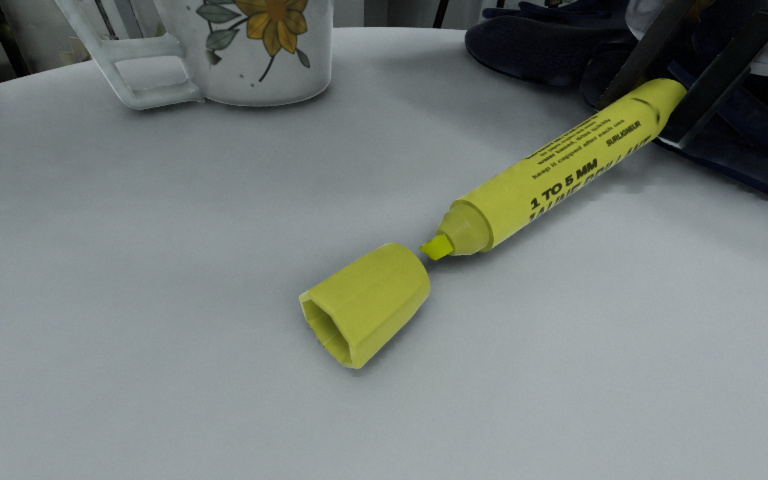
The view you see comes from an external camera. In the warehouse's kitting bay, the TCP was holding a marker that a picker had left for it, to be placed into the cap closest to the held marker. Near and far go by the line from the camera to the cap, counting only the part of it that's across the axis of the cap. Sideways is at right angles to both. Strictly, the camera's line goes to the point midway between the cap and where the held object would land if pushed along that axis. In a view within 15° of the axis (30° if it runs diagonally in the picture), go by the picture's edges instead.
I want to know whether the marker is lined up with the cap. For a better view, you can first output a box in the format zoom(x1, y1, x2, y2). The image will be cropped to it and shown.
zoom(350, 180, 500, 330)
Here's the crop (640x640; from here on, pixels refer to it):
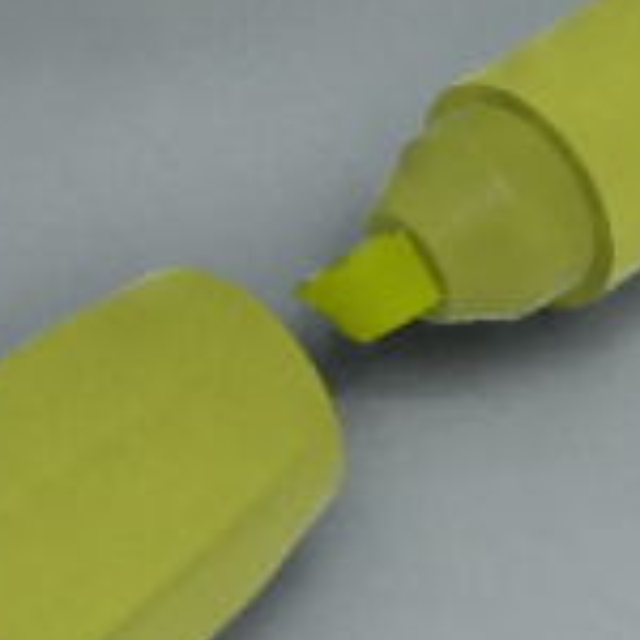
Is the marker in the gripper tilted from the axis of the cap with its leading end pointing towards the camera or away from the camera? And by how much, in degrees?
14° away
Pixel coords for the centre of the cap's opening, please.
(231, 391)
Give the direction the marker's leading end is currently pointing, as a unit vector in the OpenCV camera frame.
[-0.81, 0.48, -0.32]
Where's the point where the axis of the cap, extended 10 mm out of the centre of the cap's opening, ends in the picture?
(342, 305)
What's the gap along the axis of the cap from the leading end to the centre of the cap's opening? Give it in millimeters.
7 mm
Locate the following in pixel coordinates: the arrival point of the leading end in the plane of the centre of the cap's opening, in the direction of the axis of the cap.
(229, 381)
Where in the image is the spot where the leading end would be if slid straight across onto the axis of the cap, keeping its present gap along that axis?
(312, 328)
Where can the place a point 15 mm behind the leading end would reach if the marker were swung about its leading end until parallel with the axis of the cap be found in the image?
(457, 205)
